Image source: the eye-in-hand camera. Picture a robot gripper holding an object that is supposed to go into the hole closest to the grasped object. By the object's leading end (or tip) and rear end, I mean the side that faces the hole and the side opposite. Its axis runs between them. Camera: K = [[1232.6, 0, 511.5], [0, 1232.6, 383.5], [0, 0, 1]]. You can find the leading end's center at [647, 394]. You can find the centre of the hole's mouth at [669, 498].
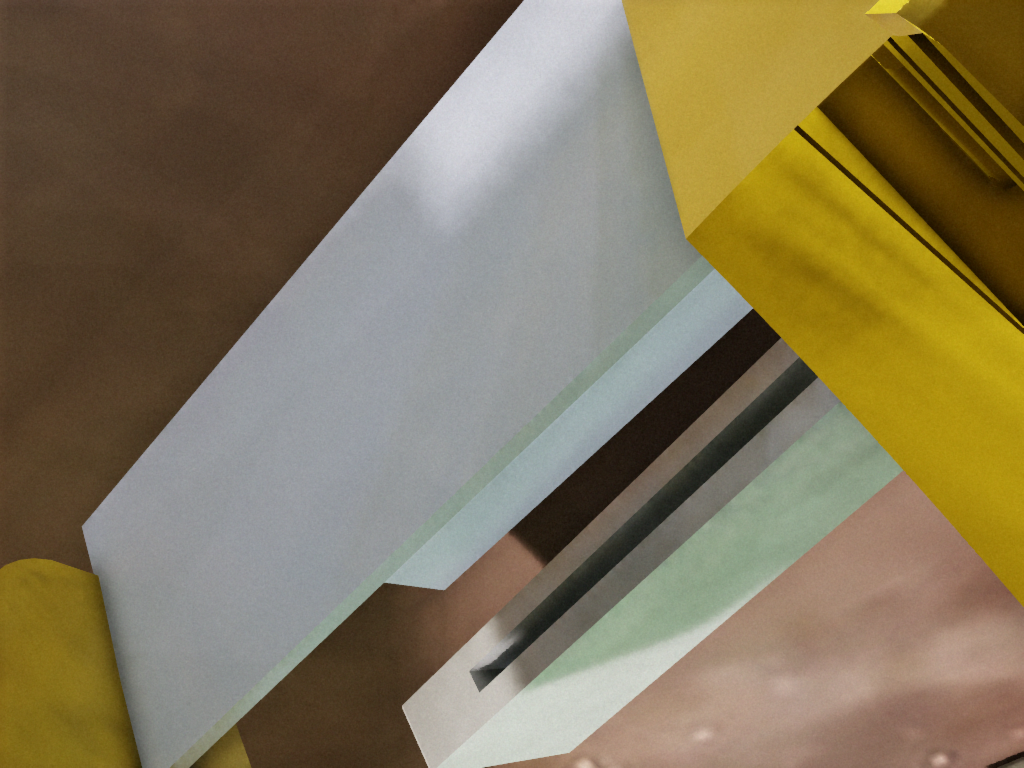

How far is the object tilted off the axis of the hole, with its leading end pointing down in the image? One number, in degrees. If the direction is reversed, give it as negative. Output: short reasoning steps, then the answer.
Leading end at [647, 394]
30 mm back along its center line: [383, 317]
If it were straight, that would be at [376, 347]
The difference has a component of 30.9 px up in the image
At about 15.14 px/mm, that's 30.9 / 15.14 = 2.0 mm
Its rear end leans asin(2.0 / 30) = 4° that way, so its leading end points down in the image
=> 4
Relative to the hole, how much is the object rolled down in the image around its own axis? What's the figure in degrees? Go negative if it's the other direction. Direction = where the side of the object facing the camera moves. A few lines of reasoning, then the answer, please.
Across its leading end, its midline runs from [441, 583] to [906, 156]
Matched to the hole, that would run from [443, 588] to [901, 151]
So it's rolled about 1° down in the image
=> 1
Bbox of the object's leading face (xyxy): [438, 150, 912, 590]
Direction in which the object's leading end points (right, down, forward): [0.66, 0.18, 0.73]
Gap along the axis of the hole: 4.6 mm
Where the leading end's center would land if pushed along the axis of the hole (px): [678, 400]
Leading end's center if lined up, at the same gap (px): [637, 496]
